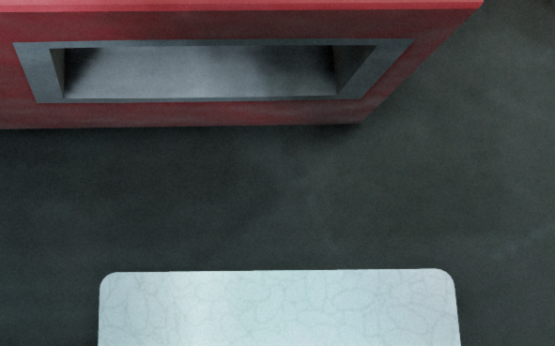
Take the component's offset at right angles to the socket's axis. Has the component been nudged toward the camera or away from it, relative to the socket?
Toward it
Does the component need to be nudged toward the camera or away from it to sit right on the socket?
Away from it
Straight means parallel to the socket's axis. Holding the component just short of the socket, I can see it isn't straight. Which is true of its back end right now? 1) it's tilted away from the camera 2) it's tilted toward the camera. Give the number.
2
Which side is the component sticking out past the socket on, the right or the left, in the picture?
right
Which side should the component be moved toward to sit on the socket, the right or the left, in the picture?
left
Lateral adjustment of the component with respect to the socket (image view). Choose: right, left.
Left
